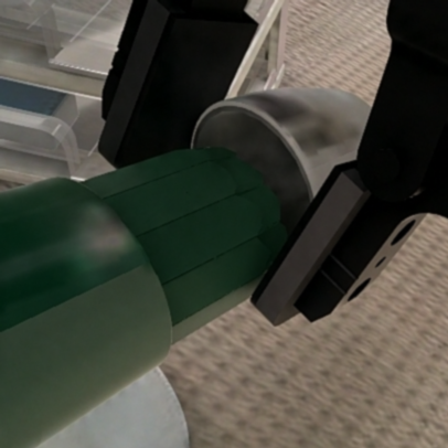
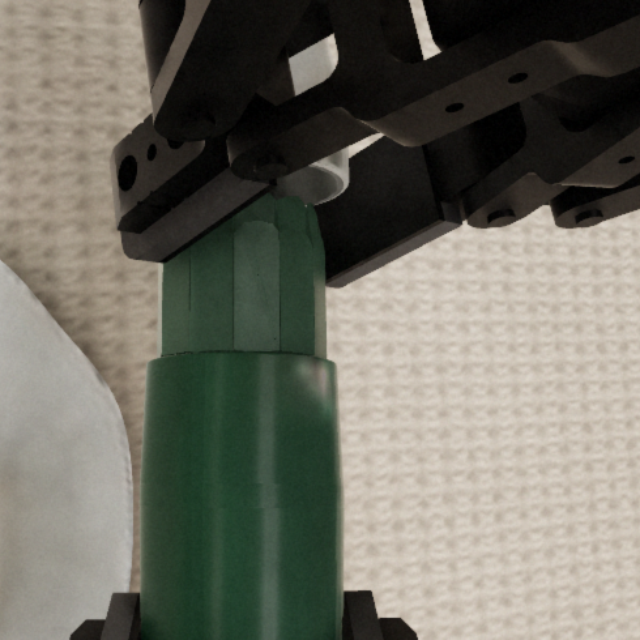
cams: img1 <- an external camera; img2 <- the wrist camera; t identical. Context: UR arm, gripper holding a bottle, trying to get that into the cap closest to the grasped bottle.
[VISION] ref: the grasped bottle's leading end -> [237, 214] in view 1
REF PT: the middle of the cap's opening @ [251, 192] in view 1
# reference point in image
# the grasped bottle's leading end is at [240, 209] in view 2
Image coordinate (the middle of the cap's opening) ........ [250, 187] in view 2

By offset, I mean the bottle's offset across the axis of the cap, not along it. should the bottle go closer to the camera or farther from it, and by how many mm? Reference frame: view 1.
closer to the camera, 3.3 mm
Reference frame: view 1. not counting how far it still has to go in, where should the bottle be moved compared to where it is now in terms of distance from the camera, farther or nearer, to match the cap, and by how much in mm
nearer, 3.3 mm
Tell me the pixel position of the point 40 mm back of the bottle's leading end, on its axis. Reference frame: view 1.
[54, 299]
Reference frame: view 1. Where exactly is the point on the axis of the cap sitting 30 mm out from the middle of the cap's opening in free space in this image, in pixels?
[125, 247]
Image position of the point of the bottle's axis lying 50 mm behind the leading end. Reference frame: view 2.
[241, 461]
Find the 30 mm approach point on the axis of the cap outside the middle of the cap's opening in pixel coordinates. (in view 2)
[250, 336]
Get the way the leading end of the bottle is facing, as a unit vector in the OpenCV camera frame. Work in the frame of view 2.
[0.01, -0.98, 0.22]
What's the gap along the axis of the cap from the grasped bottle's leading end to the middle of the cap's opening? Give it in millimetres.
3.5 mm
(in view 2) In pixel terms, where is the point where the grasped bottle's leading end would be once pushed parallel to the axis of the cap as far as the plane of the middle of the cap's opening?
[240, 192]
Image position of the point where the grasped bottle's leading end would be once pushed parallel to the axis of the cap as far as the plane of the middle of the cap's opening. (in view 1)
[249, 208]
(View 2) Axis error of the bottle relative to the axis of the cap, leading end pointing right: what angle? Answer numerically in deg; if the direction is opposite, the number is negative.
0
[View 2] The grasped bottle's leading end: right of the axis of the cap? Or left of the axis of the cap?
Left
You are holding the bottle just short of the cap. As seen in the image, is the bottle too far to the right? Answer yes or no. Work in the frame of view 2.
No
